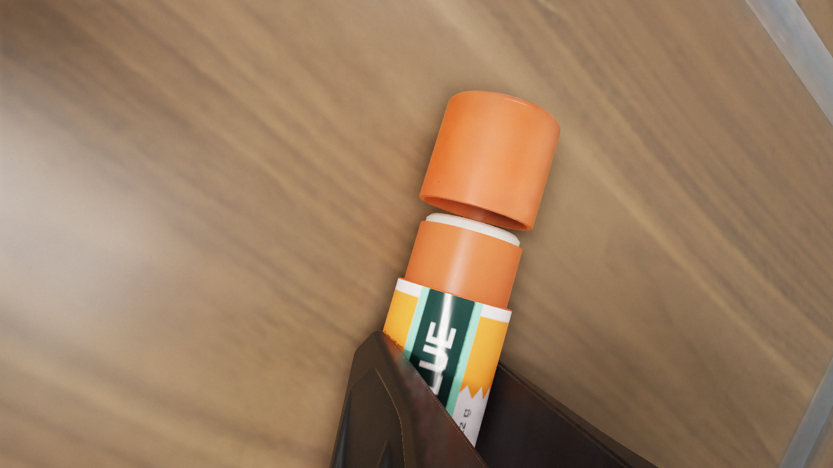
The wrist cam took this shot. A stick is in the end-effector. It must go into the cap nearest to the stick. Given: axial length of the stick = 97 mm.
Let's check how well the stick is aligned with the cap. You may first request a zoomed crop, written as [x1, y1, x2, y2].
[320, 160, 570, 410]
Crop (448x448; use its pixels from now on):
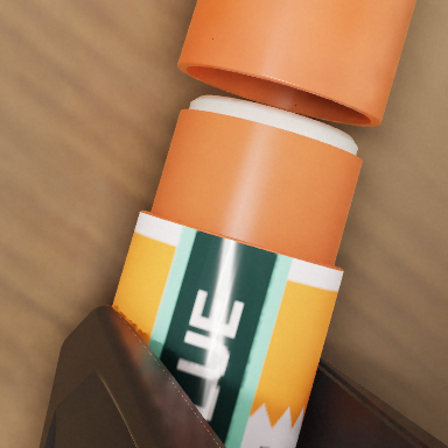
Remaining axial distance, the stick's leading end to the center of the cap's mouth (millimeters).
2.7 mm
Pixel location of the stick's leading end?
[275, 118]
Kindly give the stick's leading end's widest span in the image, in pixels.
173 px
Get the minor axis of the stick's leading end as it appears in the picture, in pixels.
22 px
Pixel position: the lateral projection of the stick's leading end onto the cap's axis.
[271, 116]
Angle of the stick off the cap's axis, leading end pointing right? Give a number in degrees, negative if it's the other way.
-1
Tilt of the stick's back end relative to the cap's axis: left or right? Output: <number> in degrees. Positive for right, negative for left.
1
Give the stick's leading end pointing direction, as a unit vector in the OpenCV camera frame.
[0.28, -0.96, 0.08]
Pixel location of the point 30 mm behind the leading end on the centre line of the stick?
[212, 339]
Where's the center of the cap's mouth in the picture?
[277, 96]
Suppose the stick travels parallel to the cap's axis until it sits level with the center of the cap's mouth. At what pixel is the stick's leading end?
[281, 99]
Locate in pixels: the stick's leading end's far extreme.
[272, 128]
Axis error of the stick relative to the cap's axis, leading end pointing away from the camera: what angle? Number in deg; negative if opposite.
2
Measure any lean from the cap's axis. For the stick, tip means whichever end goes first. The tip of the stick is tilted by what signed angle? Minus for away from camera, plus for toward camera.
-2°
